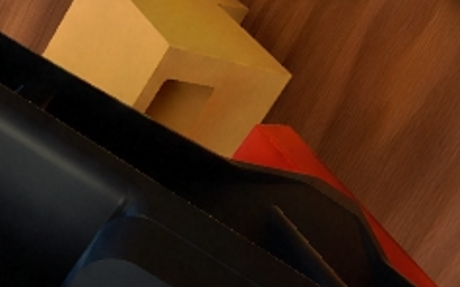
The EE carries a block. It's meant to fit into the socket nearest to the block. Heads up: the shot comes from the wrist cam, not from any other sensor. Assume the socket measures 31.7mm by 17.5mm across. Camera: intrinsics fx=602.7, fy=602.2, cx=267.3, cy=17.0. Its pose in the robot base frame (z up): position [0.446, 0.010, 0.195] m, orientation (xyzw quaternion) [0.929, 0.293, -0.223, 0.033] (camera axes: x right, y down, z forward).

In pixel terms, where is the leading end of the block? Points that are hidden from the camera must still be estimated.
(240,165)
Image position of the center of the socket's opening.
(160,133)
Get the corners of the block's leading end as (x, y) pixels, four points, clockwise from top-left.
(254,121), (288,122), (227,205), (190,209)
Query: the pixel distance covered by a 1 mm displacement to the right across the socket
4.1
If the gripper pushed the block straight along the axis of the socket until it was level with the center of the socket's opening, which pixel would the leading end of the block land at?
(204,122)
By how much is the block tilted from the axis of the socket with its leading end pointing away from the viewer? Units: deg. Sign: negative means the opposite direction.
-5.6
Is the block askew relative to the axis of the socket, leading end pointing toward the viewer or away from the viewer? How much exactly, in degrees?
5.6° toward
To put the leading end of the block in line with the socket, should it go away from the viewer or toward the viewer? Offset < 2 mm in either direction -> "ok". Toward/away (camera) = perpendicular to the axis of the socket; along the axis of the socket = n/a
toward
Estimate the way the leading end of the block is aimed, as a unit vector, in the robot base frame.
[-0.98, 0.05, -0.19]
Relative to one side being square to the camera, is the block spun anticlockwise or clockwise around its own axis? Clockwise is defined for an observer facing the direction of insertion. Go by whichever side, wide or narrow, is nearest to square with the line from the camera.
anticlockwise
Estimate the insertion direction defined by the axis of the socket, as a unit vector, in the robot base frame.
[-0.96, 0.00, -0.27]
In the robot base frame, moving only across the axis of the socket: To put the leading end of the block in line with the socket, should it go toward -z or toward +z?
+z
